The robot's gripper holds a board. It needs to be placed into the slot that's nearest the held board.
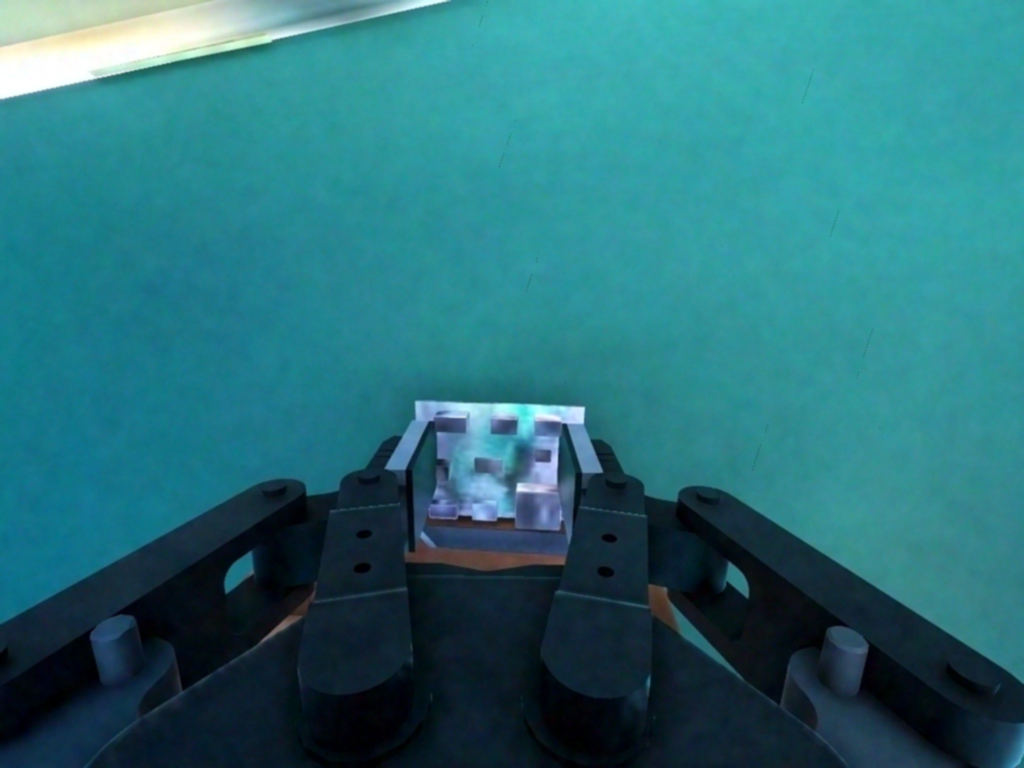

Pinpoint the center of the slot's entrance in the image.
(508, 540)
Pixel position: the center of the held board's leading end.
(496, 522)
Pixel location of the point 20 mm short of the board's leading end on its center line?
(497, 463)
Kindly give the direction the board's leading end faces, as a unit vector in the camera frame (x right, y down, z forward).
[-0.02, 0.97, 0.24]
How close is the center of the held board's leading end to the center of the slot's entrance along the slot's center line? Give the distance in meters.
0.0018 m
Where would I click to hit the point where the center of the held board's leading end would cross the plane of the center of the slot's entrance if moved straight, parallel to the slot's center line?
(496, 527)
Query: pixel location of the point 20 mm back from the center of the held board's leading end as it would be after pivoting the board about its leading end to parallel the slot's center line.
(498, 463)
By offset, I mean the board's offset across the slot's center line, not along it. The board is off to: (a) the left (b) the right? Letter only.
a
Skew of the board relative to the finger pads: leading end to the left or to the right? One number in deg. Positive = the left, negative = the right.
0
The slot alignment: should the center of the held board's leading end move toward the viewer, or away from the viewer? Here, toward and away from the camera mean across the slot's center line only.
Toward
